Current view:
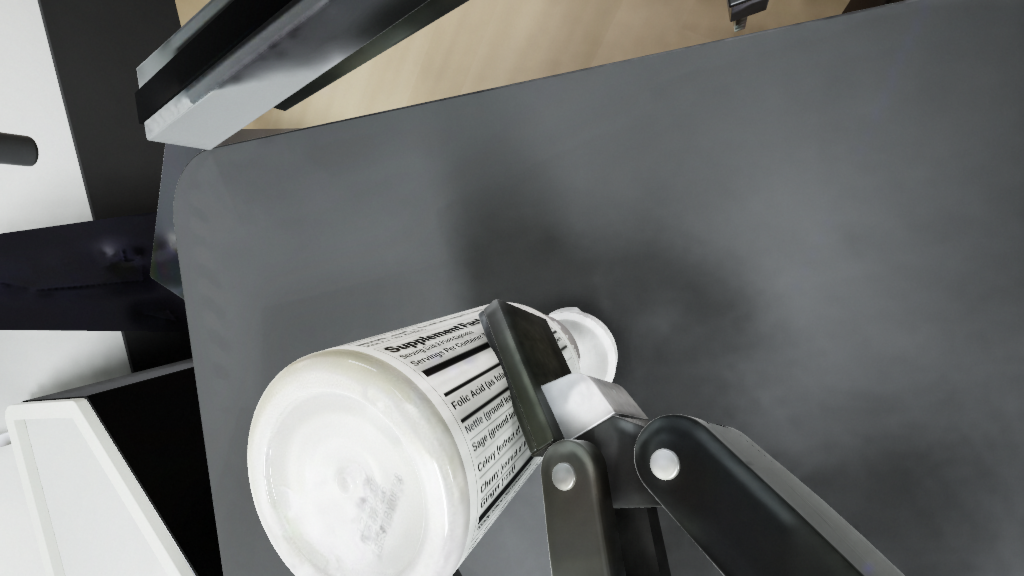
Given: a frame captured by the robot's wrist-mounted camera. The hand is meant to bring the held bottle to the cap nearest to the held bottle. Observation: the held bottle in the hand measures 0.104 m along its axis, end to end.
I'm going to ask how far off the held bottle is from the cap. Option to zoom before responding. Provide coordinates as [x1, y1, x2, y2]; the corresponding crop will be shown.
[330, 86, 820, 576]
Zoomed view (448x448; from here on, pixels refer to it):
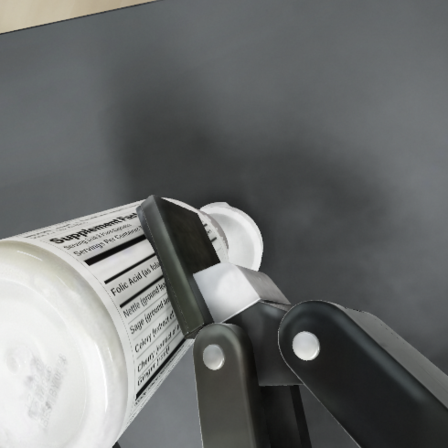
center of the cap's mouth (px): (217, 250)
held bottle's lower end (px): (188, 249)
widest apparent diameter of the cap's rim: 76 px
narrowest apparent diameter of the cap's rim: 69 px
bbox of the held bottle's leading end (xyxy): [149, 207, 229, 290]
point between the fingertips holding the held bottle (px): (100, 253)
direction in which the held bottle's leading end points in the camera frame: [0.39, -0.09, 0.92]
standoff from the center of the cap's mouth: 26 mm
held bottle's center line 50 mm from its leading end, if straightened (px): (135, 290)
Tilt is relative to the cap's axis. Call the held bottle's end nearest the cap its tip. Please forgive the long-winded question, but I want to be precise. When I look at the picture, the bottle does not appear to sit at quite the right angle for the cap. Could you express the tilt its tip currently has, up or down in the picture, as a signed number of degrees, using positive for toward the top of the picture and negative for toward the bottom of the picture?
-2°
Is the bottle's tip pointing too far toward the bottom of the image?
Yes
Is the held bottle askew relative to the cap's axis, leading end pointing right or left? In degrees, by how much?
right, 1°
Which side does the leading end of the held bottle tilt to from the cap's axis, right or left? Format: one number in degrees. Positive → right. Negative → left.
1
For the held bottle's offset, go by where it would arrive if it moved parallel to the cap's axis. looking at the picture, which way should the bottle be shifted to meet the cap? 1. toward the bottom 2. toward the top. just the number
1
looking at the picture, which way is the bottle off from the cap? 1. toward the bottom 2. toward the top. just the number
2
